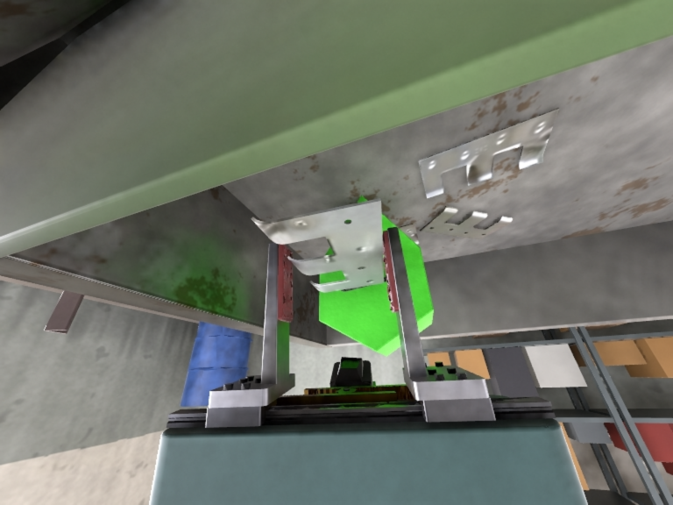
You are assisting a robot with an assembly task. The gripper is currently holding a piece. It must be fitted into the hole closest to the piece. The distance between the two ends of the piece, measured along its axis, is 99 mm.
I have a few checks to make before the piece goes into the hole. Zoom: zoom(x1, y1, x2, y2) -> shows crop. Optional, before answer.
zoom(180, 150, 440, 410)
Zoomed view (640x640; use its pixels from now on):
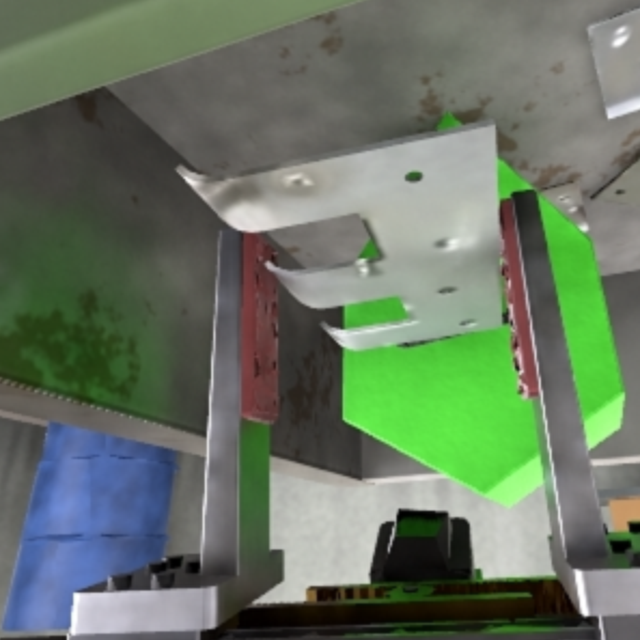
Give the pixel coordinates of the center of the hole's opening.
(466, 329)
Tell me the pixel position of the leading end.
(417, 338)
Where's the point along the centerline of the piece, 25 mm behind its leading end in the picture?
(404, 311)
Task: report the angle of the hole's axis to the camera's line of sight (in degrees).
22
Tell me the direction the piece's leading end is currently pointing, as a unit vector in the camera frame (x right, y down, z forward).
[0.19, 0.42, 0.89]
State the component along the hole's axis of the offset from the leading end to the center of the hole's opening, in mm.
25.0
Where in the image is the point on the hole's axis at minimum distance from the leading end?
(450, 303)
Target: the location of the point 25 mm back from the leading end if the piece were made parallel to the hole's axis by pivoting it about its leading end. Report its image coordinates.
(392, 309)
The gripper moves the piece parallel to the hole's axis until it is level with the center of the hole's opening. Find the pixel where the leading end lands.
(437, 360)
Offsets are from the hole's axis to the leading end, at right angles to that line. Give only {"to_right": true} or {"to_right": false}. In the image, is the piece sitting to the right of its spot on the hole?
{"to_right": false}
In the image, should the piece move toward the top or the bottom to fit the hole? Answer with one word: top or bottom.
top
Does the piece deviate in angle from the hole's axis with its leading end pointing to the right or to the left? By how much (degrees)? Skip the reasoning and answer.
8 deg left
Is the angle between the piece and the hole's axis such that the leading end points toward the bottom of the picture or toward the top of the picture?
Up
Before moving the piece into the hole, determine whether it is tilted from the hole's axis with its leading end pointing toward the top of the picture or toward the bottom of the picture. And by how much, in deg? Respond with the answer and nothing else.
2 deg up
